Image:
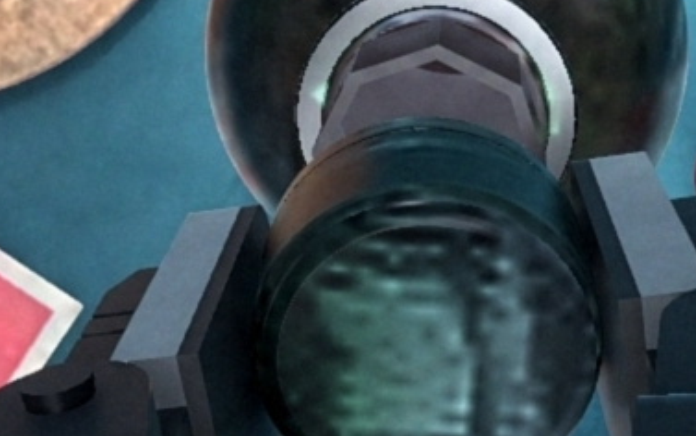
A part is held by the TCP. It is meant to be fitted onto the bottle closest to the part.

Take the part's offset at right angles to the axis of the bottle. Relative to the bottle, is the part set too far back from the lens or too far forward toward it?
Too far back from the lens, 4.6 mm.
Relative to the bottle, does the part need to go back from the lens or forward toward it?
Forward toward the lens, 4.6 mm.
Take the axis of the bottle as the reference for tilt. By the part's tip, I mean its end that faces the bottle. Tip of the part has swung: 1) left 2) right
1
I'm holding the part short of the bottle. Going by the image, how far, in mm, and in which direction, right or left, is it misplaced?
0.9 mm, right
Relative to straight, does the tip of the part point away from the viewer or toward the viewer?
toward
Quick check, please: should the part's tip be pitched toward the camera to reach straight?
No
